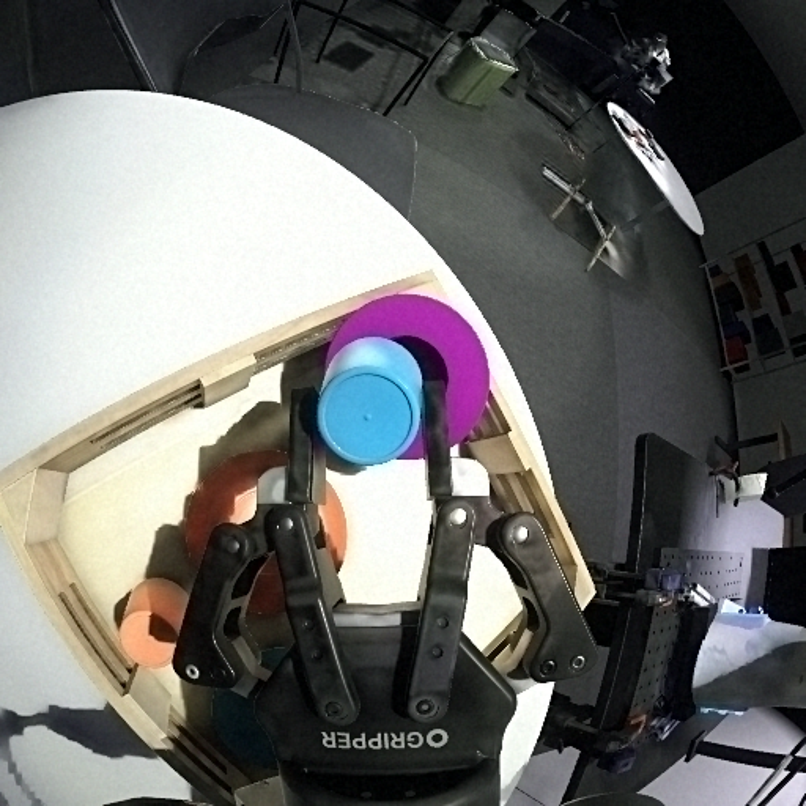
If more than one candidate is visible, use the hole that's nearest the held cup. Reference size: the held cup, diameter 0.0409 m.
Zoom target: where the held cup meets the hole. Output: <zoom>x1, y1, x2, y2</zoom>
<zoom>260, 270, 510, 520</zoom>
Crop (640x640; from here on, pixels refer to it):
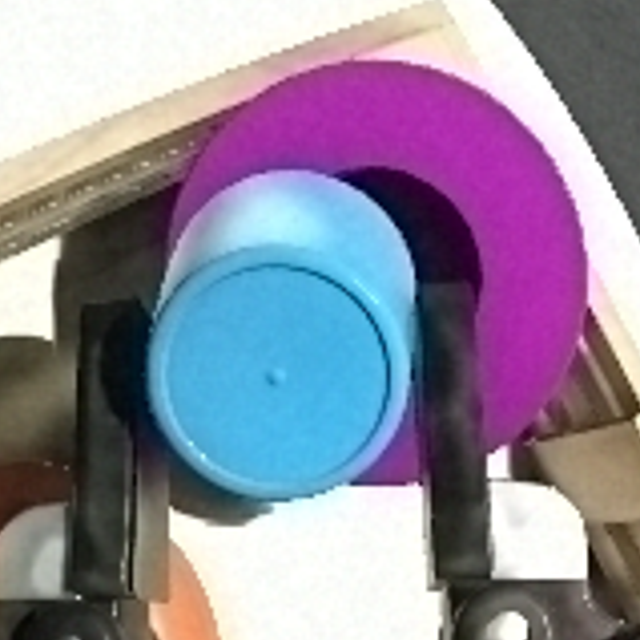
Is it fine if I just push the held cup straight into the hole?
Not yet. Swing the held cup's rear end 9° left and 3° up in the image, pivoting on its leading end. Move the held cup 9.2 mm right. Then slide it straight in.
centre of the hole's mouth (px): [370, 278]
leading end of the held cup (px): [291, 296]
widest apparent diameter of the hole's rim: 222 px
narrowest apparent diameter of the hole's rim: 217 px
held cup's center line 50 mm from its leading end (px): [276, 371]
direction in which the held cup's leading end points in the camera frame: [-0.04, -0.22, 0.98]
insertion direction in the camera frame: [0.12, -0.16, 0.98]
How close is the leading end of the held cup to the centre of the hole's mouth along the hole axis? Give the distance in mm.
Can't tell exactly when looking along the axis: about 22 to 42 mm. A look from the side would help.
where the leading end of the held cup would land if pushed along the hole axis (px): [324, 275]
